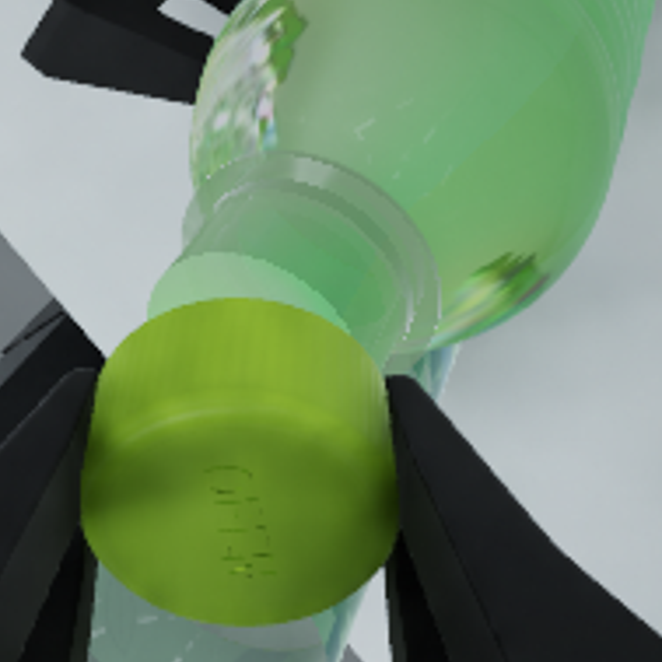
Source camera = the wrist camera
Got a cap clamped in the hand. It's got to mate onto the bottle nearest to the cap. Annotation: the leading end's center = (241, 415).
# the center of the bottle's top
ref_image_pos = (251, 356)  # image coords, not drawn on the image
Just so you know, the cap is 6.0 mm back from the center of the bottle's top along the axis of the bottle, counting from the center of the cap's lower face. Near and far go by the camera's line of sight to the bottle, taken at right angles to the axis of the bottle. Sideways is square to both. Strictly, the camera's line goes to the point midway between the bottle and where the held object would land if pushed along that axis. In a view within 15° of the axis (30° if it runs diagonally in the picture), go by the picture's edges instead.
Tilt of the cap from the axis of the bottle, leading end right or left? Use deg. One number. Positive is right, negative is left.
-21
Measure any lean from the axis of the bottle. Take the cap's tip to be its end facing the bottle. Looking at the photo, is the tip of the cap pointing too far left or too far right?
It's pointing too far left.
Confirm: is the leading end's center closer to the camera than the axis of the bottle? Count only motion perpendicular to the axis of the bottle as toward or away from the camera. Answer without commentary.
No
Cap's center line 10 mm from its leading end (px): (238, 494)
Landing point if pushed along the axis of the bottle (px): (263, 378)
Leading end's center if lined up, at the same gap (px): (228, 392)
